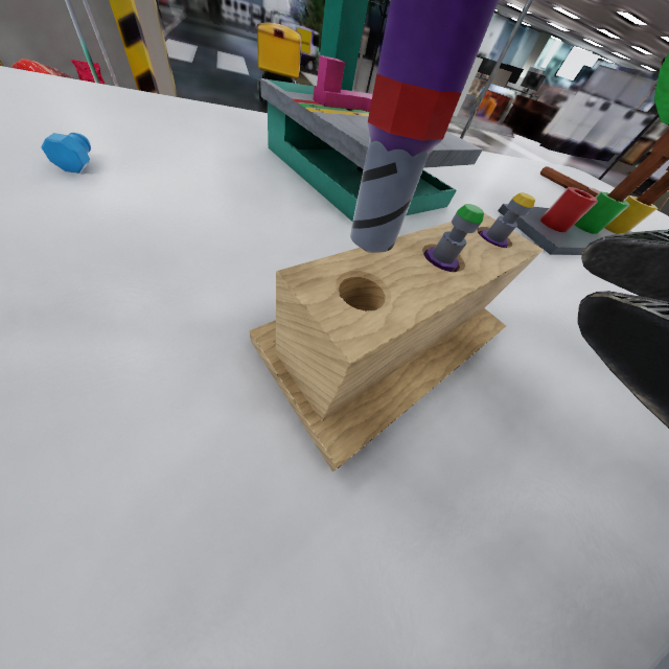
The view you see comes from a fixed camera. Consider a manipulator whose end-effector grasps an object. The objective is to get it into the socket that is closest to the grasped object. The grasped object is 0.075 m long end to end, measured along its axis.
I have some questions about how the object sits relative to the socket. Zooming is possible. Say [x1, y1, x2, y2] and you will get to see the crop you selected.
[200, 0, 590, 390]
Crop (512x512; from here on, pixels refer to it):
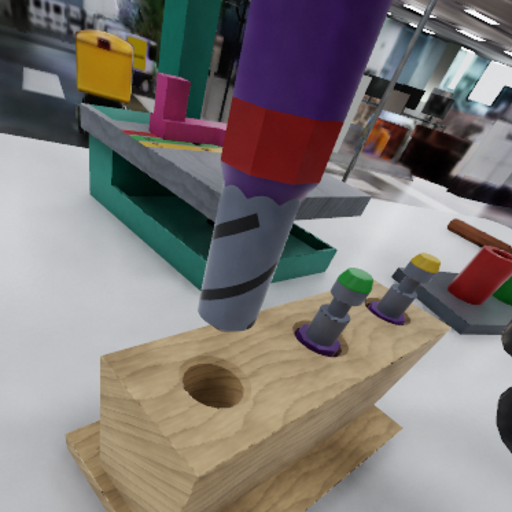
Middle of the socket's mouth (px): x=215, y=380
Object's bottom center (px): x=223, y=326
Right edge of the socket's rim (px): x=249, y=393
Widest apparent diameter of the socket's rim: 72 px
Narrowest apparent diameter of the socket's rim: 46 px
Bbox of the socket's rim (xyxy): [180, 357, 249, 407]
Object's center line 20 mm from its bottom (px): x=255, y=215
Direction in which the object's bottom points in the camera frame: [-0.14, 0.59, 0.79]
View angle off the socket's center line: 51 degrees
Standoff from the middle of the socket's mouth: 17.1 mm
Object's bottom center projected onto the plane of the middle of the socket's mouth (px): x=202, y=385
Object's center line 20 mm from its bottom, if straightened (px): x=262, y=216
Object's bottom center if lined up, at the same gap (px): x=238, y=322
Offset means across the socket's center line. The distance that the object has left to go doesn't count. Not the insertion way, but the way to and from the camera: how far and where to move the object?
3.7 mm farther from the camera
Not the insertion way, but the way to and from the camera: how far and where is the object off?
3.7 mm too close to the camera
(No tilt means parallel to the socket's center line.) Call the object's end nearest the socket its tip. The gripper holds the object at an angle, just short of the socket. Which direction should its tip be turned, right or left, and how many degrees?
Left, 3 degrees
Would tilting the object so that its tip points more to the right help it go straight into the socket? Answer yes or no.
no
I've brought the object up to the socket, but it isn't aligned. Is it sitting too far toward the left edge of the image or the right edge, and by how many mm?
The left edge, 2.7 mm
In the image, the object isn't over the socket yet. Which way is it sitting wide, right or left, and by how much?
Left, 2.7 mm
